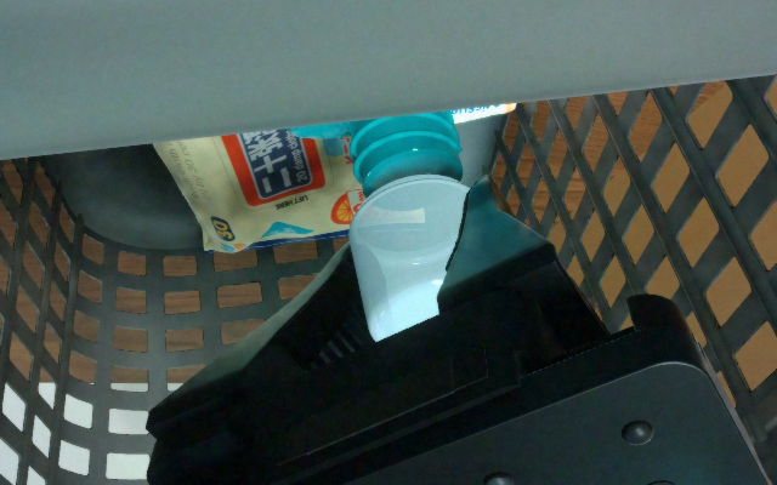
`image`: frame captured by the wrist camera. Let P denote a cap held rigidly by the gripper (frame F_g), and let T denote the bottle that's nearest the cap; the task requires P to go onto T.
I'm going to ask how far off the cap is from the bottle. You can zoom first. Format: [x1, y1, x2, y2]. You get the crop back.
[320, 100, 580, 360]
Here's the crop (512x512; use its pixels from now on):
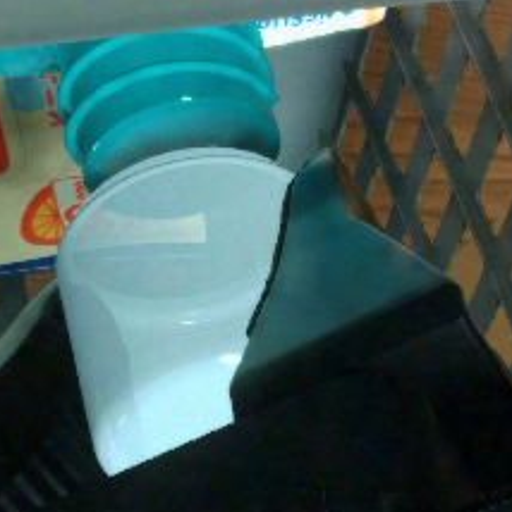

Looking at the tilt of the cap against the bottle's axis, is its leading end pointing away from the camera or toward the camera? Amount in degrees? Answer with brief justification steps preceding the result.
Leading end at (186, 227)
20 mm back along its center line: (217, 354)
If it were straight, that would be at (219, 362)
The difference has a component of 7.4 px toward the camera
At about 3.86 px/mm, that's 7.4 / 3.86 = 1.9 mm
Its back end leans asin(1.9 / 20) = 5° that way, so its leading end points away from the camera
=> away, 5°
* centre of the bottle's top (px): (183, 167)
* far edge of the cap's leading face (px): (202, 293)
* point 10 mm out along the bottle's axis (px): (199, 230)
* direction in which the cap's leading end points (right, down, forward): [-0.17, -0.79, 0.60]
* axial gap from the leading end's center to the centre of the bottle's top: 9.0 mm
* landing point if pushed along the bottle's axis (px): (172, 170)
